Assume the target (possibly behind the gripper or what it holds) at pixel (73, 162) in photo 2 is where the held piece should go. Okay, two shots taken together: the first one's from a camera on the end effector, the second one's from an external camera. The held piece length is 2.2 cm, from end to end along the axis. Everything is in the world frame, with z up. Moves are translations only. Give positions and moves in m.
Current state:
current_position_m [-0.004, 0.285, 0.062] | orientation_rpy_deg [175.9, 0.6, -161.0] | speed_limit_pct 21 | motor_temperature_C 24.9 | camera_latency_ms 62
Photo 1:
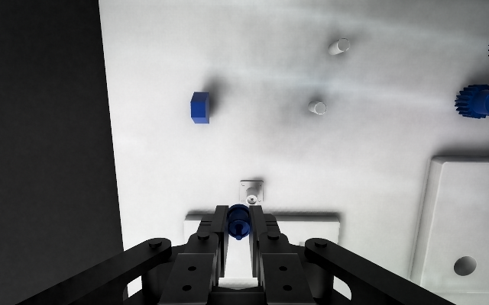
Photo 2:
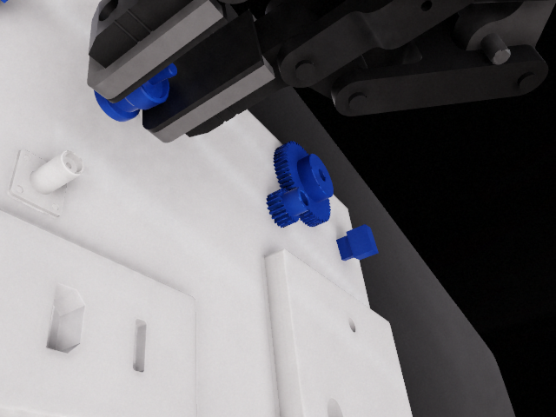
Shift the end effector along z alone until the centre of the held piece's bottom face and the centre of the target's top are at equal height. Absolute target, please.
[-0.004, 0.285, 0.035]
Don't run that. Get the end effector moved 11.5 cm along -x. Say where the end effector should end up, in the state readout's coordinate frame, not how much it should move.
[-0.119, 0.285, 0.062]
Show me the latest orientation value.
[175.9, 0.6, -161.0]
